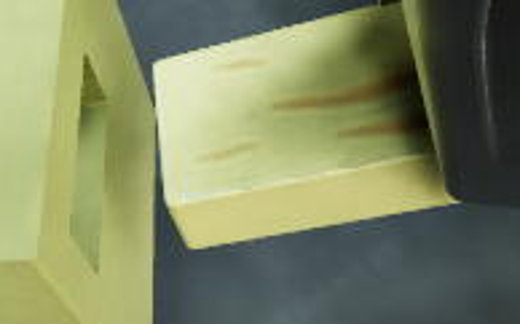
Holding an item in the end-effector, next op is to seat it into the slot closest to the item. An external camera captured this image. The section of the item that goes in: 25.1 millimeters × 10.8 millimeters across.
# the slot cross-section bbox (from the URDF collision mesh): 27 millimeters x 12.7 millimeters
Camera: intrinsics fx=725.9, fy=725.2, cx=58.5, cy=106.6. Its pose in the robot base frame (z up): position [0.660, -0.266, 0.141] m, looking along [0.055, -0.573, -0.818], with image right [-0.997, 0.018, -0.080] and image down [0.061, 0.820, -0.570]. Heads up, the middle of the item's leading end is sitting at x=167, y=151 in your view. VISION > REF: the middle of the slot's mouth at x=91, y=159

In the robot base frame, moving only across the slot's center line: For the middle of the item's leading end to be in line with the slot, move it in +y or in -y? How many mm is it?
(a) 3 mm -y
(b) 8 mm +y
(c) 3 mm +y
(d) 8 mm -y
c
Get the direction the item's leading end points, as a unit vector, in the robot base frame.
[0.96, 0.01, -0.29]
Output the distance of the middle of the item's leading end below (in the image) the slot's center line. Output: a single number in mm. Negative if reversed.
0
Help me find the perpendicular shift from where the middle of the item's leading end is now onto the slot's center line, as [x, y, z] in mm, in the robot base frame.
[1.5, 3.3, 5.1]
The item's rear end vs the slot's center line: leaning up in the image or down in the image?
up
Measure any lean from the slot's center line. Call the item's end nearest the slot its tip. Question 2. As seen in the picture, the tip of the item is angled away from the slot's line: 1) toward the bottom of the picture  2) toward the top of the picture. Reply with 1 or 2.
1
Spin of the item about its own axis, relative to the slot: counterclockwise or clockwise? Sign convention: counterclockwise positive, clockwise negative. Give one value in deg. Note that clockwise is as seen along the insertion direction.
-7
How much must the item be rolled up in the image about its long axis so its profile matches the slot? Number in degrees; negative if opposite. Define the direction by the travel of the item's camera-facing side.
-7
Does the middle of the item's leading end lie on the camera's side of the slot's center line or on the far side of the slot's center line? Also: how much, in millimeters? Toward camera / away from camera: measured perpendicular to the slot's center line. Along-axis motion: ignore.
far side, 6 mm
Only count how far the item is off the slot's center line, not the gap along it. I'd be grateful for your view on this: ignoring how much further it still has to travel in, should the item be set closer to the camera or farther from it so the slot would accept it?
closer
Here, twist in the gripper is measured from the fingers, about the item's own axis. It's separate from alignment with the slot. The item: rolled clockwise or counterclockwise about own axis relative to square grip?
clockwise
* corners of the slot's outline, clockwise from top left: x=84, y=49, x=107, y=102, x=97, y=276, x=69, y=233
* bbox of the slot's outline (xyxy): [69, 49, 107, 276]
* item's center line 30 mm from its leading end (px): x=403, y=100
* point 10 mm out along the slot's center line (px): x=166, y=153
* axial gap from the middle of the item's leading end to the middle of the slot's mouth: 9 mm
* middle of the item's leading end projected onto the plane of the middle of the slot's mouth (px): x=102, y=157
